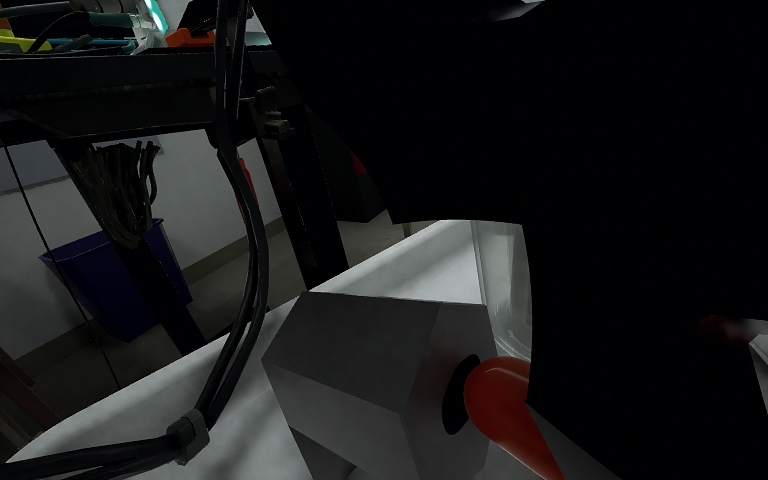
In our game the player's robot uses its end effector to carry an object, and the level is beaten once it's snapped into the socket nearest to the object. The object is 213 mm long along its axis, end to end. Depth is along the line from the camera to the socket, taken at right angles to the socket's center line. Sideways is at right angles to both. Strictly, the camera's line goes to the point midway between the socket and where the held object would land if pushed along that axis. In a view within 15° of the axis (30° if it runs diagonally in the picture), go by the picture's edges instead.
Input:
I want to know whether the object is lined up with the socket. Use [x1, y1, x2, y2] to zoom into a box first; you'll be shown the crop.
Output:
[400, 280, 600, 480]
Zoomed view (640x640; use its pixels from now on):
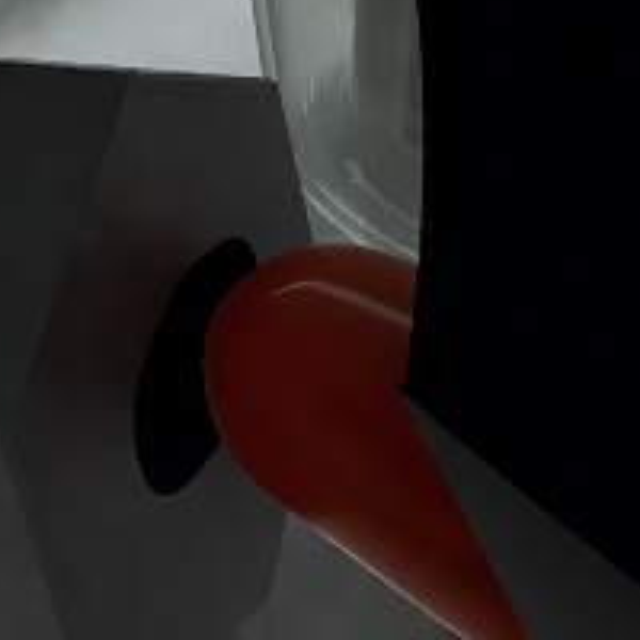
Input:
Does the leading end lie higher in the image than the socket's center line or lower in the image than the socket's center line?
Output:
higher
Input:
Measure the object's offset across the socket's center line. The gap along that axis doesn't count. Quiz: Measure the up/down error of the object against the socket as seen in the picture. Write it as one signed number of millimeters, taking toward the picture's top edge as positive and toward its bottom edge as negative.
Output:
+3.4 mm
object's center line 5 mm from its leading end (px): (299, 346)
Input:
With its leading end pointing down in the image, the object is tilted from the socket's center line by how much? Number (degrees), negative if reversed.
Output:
-15
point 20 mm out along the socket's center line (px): (539, 451)
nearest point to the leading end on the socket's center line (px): (221, 362)
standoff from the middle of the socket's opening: 0.0012 m
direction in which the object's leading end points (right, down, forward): [-0.55, -0.11, 0.83]
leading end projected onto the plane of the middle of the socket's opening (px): (223, 306)
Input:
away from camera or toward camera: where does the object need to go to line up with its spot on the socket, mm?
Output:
toward camera, 1.6 mm
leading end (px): (239, 310)
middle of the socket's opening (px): (204, 357)
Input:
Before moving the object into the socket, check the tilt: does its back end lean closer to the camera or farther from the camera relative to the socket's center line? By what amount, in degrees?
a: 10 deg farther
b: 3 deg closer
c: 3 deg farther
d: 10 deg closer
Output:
d
